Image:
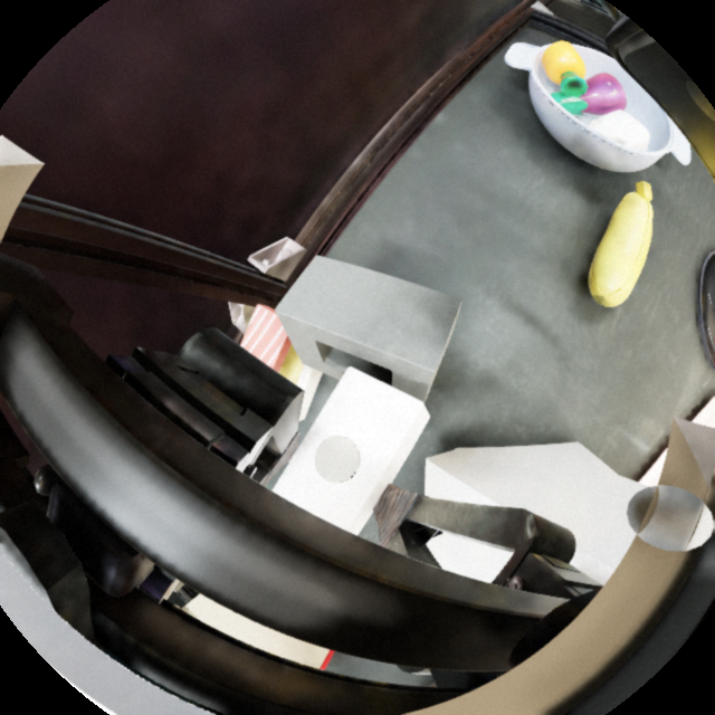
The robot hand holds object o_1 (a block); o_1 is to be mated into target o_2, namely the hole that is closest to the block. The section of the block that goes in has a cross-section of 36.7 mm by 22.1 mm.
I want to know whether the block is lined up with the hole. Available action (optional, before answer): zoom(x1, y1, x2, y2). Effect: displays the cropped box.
zoom(260, 270, 560, 570)
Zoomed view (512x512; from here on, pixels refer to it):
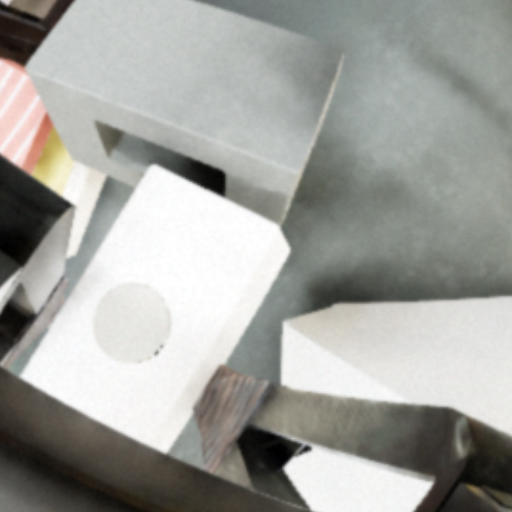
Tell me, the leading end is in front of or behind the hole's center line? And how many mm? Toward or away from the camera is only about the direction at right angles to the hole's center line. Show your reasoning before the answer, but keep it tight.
Leading end at x=223, y=205, hole at x=160, y=164
Gap along the axis ≈ 5.7 mm
Pushed straight in, it lands at x=232, y=186
Its miss has a component of 12.9 px toward the viewer
Scale that way ≈ 1.43 px/mm
Offset = 12.9 / 1.43 = 9.0 mm
Final answer: 9.0 mm in front
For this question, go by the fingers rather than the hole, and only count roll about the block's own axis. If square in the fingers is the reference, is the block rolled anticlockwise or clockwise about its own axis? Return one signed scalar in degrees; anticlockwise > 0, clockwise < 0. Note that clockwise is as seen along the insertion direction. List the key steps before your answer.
Across its leading end, its midline runs from x=166, y=177 to x=287, y=237
Square in the fingers, that would run from x=161, y=166 to x=282, y=242
So it's rolled about 34° anticlockwise
Final answer: 34
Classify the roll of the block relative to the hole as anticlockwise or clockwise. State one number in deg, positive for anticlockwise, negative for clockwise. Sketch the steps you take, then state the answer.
Across its leading end, its midline runs from x=166, y=177 to x=287, y=237
Matched to the hole, that would run from x=162, y=172 to x=288, y=240
So it's rolled about 13° anticlockwise
Final answer: 13
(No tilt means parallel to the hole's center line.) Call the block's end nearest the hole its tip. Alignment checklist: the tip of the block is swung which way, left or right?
right
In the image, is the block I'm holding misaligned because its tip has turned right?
Yes
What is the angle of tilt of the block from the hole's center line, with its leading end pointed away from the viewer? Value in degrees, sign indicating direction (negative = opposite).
-11
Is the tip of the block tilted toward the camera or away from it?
toward
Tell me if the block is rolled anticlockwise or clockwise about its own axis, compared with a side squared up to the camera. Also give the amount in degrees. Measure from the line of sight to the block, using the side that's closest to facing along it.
22° anticlockwise
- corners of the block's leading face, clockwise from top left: x=150, y=160, x=280, y=224, x=293, y=248, x=179, y=191
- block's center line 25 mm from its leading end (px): x=172, y=292
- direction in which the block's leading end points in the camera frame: [0.52, -0.83, 0.20]
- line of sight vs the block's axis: 81°
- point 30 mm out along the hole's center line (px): x=108, y=261
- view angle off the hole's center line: 69°
